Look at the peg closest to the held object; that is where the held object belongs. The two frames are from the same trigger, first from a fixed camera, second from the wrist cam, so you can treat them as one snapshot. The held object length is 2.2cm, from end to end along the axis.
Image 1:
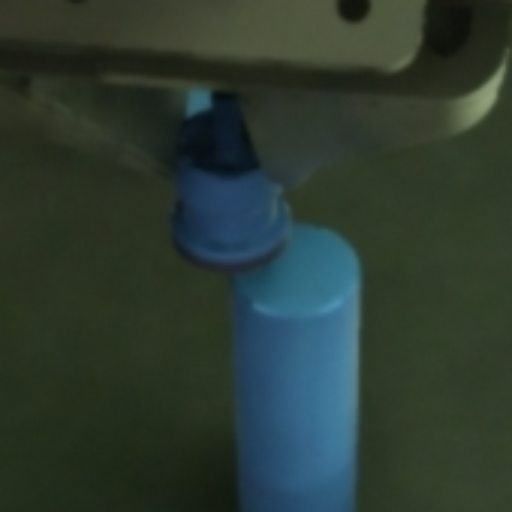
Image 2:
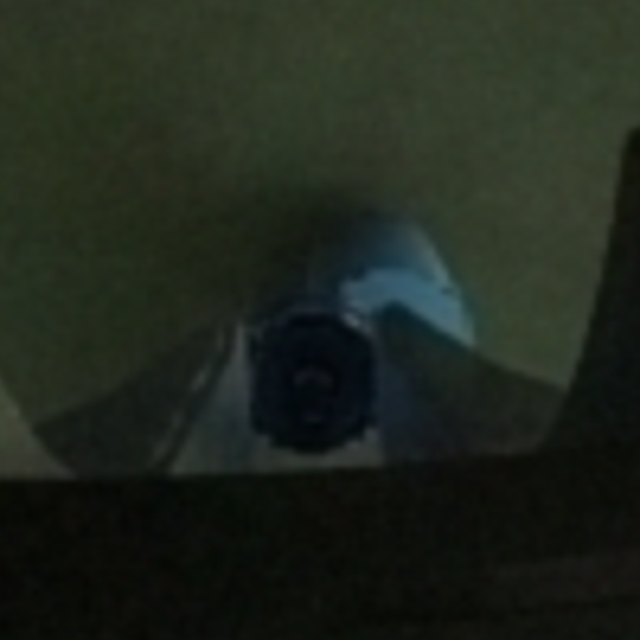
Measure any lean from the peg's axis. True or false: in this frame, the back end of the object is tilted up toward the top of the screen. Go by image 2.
True
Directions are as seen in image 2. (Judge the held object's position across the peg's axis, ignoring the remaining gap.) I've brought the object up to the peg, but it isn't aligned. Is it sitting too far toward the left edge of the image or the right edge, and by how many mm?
The left edge, 7.7 mm
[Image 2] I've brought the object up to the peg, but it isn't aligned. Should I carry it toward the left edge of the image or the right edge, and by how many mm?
The right edge, 7.7 mm
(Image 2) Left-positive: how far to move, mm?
-7.7 mm
